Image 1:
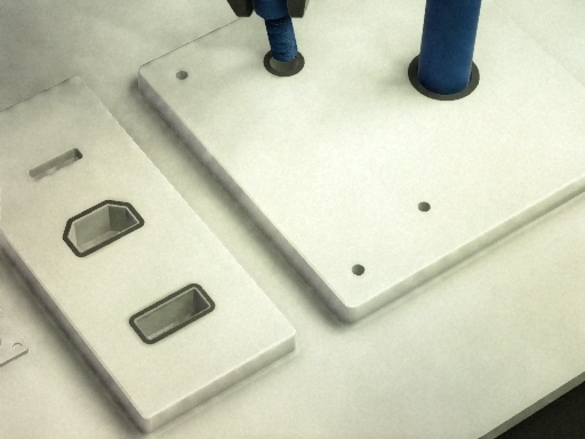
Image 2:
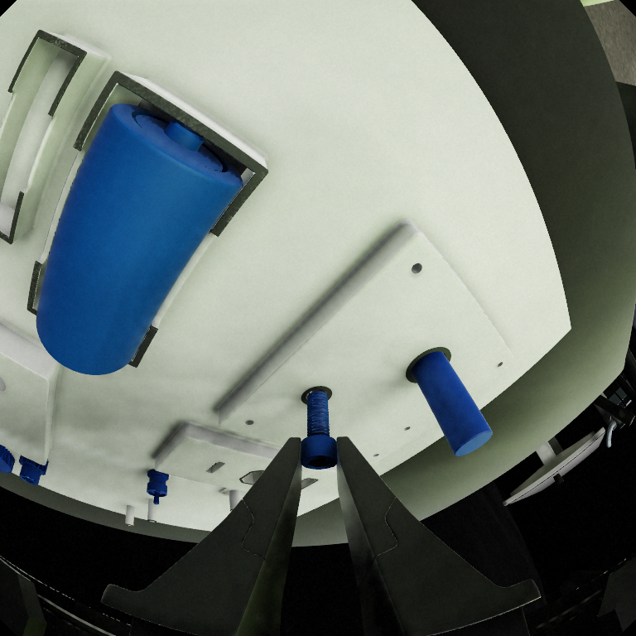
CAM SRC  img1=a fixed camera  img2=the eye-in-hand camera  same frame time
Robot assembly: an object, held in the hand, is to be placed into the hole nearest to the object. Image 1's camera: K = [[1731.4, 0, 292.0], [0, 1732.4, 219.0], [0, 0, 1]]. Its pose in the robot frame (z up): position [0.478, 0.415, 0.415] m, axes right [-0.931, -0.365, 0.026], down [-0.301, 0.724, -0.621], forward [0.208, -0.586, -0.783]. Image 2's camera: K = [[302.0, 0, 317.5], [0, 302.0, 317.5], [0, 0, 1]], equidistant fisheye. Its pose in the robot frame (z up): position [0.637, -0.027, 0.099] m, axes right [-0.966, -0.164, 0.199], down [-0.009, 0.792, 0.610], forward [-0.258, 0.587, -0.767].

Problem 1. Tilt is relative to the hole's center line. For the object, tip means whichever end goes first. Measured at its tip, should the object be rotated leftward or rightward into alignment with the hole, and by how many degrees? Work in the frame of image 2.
Leftward, 10°

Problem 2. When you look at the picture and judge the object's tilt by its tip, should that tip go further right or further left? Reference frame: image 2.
The tip should go further left.

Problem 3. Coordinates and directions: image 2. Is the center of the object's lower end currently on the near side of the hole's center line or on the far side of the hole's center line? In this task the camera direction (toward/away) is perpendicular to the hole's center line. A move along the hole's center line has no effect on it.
near side
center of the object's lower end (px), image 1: [285, 53]
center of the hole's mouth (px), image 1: [283, 61]
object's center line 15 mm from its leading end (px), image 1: [277, 18]
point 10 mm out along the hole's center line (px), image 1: [284, 38]
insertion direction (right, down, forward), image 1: [-0.03, 0.62, 0.78]
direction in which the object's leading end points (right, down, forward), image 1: [0.15, 0.64, 0.76]
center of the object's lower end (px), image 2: [317, 397]
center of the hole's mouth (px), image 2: [316, 396]
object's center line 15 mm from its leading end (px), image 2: [318, 430]
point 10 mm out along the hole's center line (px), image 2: [321, 416]
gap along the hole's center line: 1.8 mm
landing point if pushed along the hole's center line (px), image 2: [316, 393]
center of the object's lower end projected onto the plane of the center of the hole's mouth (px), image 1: [285, 57]
